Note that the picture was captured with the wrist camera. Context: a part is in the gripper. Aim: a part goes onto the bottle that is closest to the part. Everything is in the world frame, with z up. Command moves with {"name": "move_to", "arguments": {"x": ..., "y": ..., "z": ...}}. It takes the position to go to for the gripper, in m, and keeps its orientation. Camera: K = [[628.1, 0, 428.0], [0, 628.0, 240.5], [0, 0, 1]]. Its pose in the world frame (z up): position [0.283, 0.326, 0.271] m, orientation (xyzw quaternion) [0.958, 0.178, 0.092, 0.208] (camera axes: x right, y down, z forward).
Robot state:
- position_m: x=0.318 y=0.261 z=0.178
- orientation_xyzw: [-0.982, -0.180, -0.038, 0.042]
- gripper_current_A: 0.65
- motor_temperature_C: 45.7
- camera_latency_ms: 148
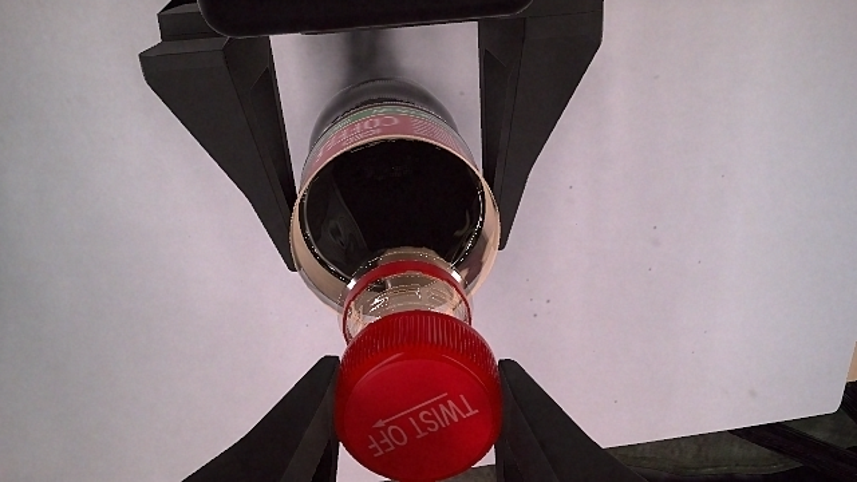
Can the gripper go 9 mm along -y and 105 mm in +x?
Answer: {"name": "move_to", "arguments": {"x": 0.423, "y": 0.252, "z": 0.178}}
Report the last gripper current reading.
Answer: 0.65 A
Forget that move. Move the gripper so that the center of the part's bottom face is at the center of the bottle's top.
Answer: {"name": "move_to", "arguments": {"x": 0.321, "y": 0.255, "z": 0.161}}
